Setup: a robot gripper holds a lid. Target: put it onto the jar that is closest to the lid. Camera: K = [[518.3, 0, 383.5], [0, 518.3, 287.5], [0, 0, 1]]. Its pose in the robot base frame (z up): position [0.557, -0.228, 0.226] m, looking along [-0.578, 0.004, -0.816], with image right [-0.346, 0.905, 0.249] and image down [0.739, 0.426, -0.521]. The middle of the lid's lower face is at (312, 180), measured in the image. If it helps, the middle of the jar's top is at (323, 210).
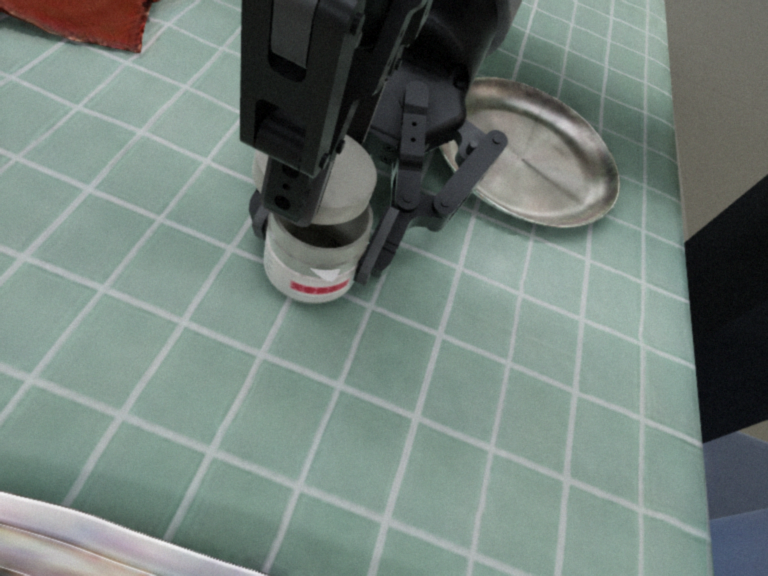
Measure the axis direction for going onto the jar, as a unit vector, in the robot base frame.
[0.00, 0.00, -1.00]
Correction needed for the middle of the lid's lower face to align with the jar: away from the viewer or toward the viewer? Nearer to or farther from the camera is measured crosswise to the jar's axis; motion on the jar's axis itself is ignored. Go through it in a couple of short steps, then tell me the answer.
Leading end at (312, 180), jar at (323, 210)
Gap along the axis ≈ 8.5 mm
Pushed straight on, it lands at (310, 193)
Its miss has a component of 13.3 px away from the viewer
Scale that way ≈ 1.65 px/mm
Offset = 13.3 / 1.65 = 8.1 mm
Answer: Toward
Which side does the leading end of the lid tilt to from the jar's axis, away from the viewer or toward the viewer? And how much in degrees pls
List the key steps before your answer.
Leading end at (312, 180)
10 mm back along its center line: (318, 163)
If it were straight, that would be at (316, 164)
The difference has a component of 1.5 px away from the viewer
At about 1.66 px/mm, that's 1.5 / 1.66 = 0.9 mm
Its back end leans asin(0.9 / 10) = 5° that way, so its leading end points toward the viewer
Answer: 5° toward
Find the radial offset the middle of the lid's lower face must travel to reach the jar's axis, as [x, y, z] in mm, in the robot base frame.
[5.7, 9.4, 0.0]
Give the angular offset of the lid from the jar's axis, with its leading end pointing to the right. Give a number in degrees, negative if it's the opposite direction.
-4
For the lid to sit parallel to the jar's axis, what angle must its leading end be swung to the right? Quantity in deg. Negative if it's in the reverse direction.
+4
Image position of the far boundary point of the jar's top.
(331, 173)
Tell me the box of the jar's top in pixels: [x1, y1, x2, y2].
[271, 172, 372, 251]
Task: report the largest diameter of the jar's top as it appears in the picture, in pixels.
103
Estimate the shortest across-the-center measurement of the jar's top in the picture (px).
77
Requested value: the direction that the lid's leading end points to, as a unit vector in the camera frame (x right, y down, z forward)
[-0.32, 0.58, 0.75]
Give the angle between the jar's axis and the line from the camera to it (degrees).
41
